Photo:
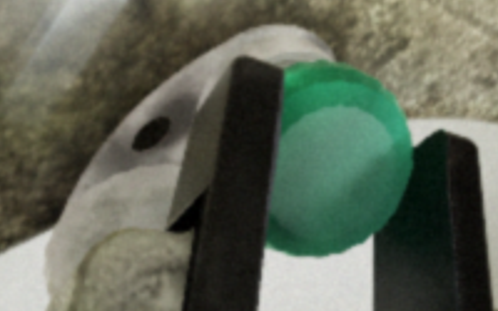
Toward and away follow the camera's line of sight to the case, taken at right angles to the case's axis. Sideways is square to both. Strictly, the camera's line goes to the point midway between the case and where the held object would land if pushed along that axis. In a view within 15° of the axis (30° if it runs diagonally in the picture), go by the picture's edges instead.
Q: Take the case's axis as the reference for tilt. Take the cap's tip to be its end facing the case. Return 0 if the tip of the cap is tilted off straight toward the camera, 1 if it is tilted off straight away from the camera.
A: 1
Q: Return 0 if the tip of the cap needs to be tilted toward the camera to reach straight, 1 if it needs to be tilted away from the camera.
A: 0
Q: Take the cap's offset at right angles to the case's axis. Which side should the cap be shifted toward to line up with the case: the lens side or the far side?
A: the lens side
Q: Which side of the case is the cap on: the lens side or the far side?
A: the far side
